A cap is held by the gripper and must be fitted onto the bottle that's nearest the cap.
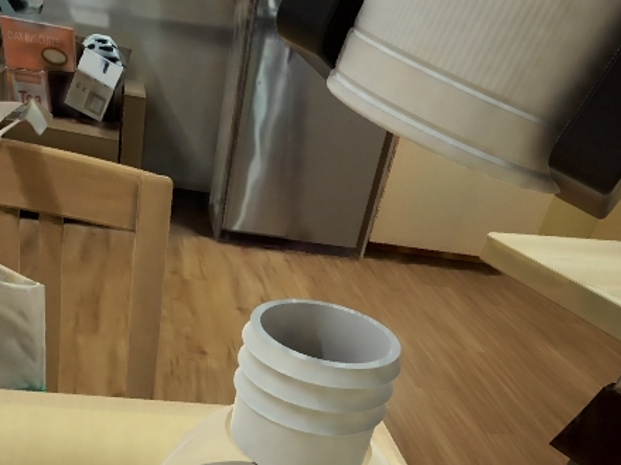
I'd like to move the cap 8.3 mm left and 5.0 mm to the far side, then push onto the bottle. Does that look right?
No. Tilt the cap's back end 11° left and 2° to the far side, pivoting on its bottom. Then make that move, and guide it straight on.
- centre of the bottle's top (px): [325, 330]
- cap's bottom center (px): [442, 135]
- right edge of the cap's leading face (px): [559, 188]
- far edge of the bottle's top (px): [335, 304]
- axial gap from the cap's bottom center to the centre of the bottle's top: 32.1 mm
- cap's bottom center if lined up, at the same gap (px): [381, 118]
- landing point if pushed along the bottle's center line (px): [373, 356]
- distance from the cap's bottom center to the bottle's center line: 9.7 mm
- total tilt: 11°
